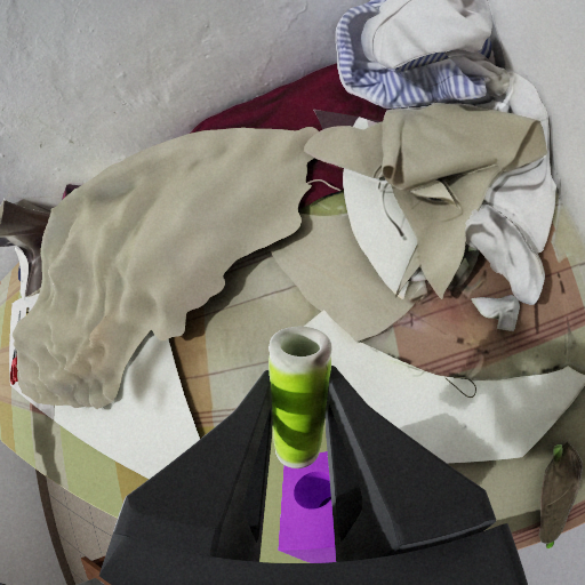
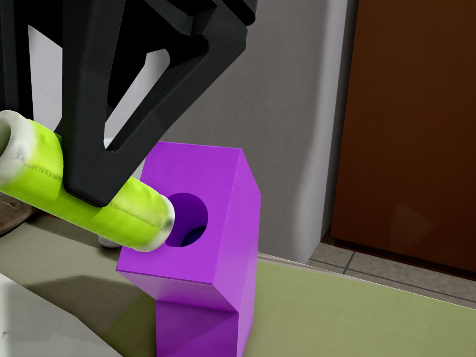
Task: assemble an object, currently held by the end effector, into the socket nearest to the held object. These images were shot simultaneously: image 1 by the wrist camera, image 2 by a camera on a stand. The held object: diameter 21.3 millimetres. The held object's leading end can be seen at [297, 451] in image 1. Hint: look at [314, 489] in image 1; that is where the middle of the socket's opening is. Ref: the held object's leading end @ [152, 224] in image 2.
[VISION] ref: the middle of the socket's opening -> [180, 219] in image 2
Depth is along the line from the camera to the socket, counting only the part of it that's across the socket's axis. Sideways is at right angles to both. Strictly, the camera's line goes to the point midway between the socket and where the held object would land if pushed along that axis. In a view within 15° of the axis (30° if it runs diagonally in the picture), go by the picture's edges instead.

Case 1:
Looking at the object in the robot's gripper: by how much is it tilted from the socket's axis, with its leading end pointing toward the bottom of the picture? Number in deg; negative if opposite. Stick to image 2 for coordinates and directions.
3
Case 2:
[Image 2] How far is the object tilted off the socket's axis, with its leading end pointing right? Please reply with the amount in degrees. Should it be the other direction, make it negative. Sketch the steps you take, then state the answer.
Leading end at [152, 224]
50 mm back along its center line: [37, 166]
If it were straight, that would be at [94, 162]
The difference has a component of 64.1 px left
At about 3.4 px/mm, that's 64.1 / 3.4 = 18.9 mm
Its rear end leans asin(18.9 / 50) = 22° that way, so its leading end points right
=> 22
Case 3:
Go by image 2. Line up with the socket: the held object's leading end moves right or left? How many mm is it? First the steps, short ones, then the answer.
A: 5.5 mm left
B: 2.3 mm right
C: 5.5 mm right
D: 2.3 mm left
Leading end at [152, 224], socket at [180, 219]
Gap along the axis ≈ 24.6 mm
Pushed straight in, it lands at [173, 246]
Its miss has a component of 5.8 px left
Scale that way ≈ 2.54 px/mm
Offset = 5.8 / 2.54 = 2.3 mm
=> B
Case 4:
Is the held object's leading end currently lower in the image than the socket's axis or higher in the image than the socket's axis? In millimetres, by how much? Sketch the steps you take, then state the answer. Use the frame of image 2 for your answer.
Leading end at [152, 224], socket at [180, 219]
Gap along the axis ≈ 24.6 mm
Pushed straight in, it lands at [173, 246]
Its miss has a component of 26.1 px toward the bottom of the picture
Scale that way ≈ 2.5 px/mm
Offset = 26.1 / 2.5 = 10.4 mm
=> 10.4 mm lower
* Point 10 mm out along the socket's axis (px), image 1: [307, 482]
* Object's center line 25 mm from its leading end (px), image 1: [298, 419]
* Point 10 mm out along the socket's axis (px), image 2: [172, 210]
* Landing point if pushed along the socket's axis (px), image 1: [314, 472]
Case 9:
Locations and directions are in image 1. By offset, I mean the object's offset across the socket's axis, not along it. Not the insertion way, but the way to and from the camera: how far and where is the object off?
8.7 mm too far from the camera
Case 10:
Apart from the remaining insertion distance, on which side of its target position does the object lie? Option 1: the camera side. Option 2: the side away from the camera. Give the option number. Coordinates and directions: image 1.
2
